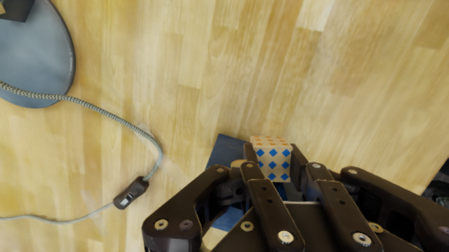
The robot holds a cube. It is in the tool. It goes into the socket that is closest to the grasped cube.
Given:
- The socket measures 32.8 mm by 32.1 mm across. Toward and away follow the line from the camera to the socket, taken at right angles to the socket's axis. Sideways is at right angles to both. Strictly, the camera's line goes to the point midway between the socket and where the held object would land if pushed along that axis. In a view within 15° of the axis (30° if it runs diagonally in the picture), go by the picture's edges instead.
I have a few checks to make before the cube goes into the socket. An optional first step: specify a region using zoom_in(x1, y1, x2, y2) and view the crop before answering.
zoom_in(210, 100, 320, 210)
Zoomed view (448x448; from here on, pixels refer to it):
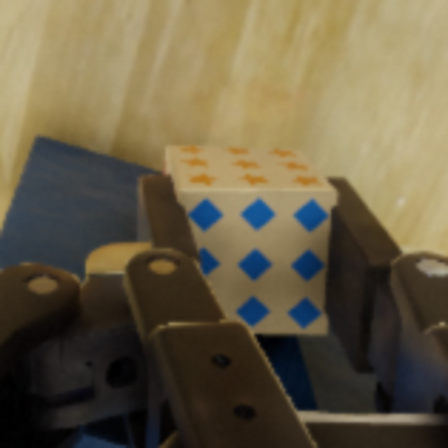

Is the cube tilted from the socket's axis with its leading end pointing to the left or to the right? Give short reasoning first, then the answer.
Leading end at (236, 303)
30 mm back along its center line: (247, 167)
If it were straight, that would be at (287, 181)
The difference has a component of 42.5 px to the left
At about 5.13 px/mm, that's 42.5 / 5.13 = 8.3 mm
Its tail end leans asin(8.3 / 30) = 16° that way, so its leading end points to the right
=> right

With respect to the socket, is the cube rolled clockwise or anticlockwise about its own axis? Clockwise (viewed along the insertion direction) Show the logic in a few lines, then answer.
Across its leading end, its midline runs from (165, 300) to (306, 306)
Matched to the socket, that would run from (165, 298) to (307, 308)
So it's rolled about 4° anticlockwise
=> anticlockwise

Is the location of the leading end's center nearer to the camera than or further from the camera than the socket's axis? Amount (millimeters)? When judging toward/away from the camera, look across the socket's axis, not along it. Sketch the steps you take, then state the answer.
Leading end at (236, 303), socket at (229, 340)
Gap along the axis ≈ 5.2 mm
Pushed straight in, it lands at (227, 322)
Its miss has a component of 15.3 px further from the camera
Scale that way ≈ 2.5 px/mm
Offset = 15.3 / 2.5 = 6.1 mm
=> 6.1 mm further
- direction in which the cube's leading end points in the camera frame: [-0.03, 0.98, 0.22]
